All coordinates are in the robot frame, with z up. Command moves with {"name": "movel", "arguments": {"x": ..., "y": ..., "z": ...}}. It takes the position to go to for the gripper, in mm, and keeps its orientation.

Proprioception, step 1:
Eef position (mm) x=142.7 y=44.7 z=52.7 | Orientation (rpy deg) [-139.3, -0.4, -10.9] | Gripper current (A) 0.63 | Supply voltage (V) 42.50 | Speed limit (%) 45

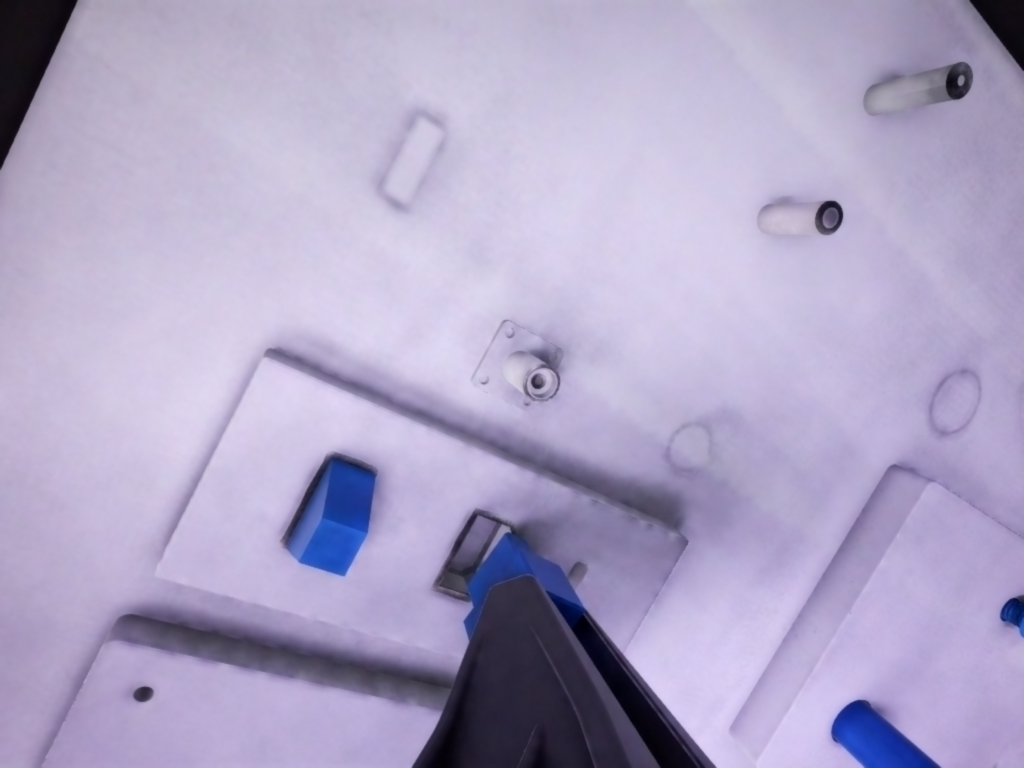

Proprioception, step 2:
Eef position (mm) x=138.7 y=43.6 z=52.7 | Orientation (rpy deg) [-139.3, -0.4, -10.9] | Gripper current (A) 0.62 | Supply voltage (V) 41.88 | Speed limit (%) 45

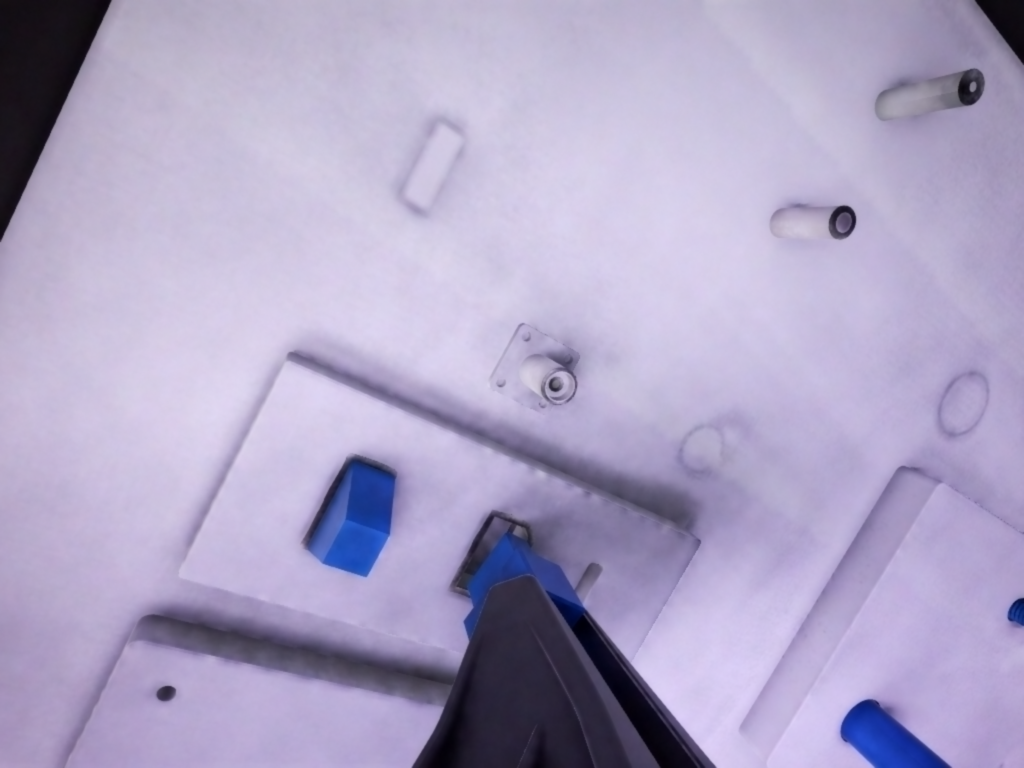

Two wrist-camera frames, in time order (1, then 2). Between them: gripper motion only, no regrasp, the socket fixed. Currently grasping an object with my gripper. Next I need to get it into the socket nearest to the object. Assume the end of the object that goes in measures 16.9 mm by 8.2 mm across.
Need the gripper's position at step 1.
x=142.7 y=44.7 z=52.7

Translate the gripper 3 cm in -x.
{"name": "movel", "arguments": {"x": 108.7, "y": 43.6, "z": 52.7}}

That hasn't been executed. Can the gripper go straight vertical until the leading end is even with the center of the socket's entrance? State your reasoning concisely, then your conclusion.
Now at x=138.7 y=43.6 z=52.7
Move by x=0.0 y=0.0 z=-3.1
x: 138.7 + 0.0 = 138.7
y: 43.6 + 0.0 = 43.6
z: 52.7 - 3.1 = 49.6
Answer: {"name": "movel", "arguments": {"x": 138.7, "y": 43.6, "z": 49.6}}
